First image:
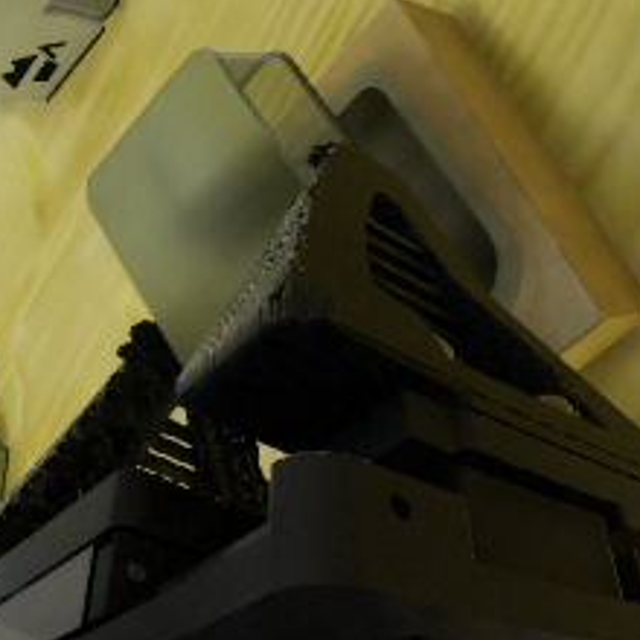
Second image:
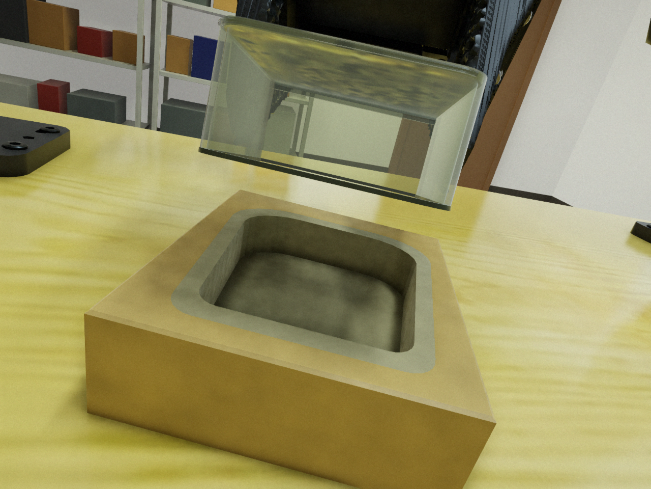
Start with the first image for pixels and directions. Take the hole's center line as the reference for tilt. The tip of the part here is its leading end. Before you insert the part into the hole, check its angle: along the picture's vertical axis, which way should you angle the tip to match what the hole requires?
Down
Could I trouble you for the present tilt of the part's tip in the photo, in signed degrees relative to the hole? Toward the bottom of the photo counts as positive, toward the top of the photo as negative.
-10°
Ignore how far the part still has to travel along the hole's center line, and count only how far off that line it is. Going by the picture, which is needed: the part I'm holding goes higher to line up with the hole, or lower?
lower
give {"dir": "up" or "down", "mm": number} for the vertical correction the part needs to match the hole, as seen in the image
{"dir": "down", "mm": 4.2}
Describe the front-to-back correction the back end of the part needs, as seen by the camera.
Leaning away from the camera
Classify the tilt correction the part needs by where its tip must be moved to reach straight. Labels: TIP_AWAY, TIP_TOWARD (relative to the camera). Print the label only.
TIP_TOWARD
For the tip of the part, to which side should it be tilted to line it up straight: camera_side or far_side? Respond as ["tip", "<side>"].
["tip", "camera_side"]
